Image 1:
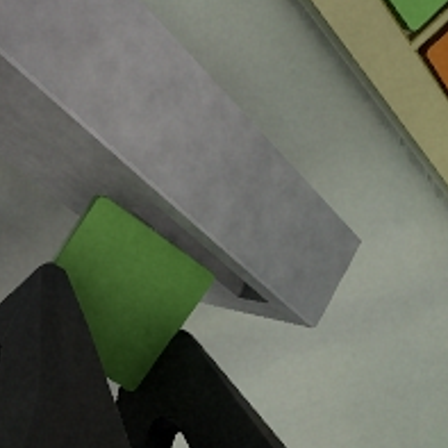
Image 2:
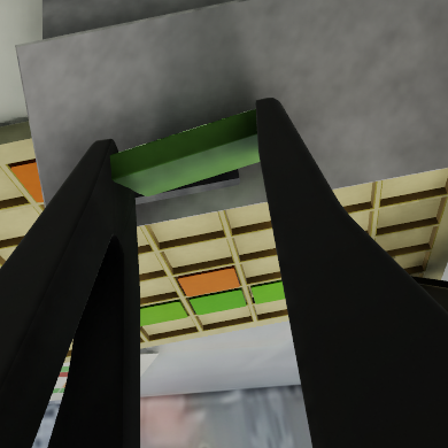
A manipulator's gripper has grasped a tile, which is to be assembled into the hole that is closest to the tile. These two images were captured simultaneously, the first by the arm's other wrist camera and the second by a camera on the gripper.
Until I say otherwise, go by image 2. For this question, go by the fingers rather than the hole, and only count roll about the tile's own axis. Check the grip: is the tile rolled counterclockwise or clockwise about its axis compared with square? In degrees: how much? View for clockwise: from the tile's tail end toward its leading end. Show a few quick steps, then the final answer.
Across its leading end, its midline runs from (144, 187) to (273, 146)
Square in the fingers, that would run from (142, 176) to (275, 157)
So it's rolled about 9° counterclockwise
Answer: counterclockwise, 9°

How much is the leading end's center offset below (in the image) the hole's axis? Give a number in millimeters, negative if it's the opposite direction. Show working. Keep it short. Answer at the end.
Leading end at (208, 167), hole at (158, 177)
Gap along the axis ≈ 1.9 mm
Pushed straight in, it lands at (208, 166)
Its miss has a component of 10.7 px toward the top of the picture
Scale that way ≈ 5.38 px/mm
Offset = 10.7 / 5.38 = 2.0 mm
Answer: -2.0

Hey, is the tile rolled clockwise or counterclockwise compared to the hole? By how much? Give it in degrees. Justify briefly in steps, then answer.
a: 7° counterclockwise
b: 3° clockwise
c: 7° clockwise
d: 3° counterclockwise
Across its leading end, its midline runs from (144, 187) to (273, 146)
Matched to the hole, that would run from (142, 180) to (275, 154)
So it's rolled about 7° counterclockwise
Answer: a

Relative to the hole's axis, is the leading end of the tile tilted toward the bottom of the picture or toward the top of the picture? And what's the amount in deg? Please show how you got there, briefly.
Leading end at (208, 167)
20 mm back along its center line: (189, 149)
If it were straight, that would be at (201, 176)
The difference has a component of 26.6 px toward the top of the picture
At about 6.45 px/mm, that's 26.6 / 6.45 = 4.1 mm
Its tail end leans asin(4.1 / 20) = 12° that way, so its leading end points toward the bottom of the picture
Answer: down, 12°

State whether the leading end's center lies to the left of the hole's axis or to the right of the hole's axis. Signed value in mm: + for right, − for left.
9.4

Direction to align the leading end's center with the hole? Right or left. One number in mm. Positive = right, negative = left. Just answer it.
-9.4

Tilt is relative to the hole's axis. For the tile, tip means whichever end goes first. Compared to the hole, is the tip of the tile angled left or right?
Right.

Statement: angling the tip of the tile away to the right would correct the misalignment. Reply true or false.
false
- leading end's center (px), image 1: (158, 234)
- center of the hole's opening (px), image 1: (202, 257)
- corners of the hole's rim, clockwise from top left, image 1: (129, 207), (156, 205), (271, 304), (238, 297)
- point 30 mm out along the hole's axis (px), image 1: (113, 408)
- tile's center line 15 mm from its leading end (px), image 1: (107, 308)
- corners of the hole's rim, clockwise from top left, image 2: (77, 169), (232, 139), (240, 184), (85, 214)
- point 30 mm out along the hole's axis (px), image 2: (133, 194)
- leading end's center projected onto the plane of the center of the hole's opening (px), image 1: (164, 225)

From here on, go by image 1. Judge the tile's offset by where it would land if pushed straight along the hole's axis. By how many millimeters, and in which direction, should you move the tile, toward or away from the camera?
4.8 mm away from the camera

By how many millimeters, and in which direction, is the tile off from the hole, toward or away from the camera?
4.8 mm toward the camera
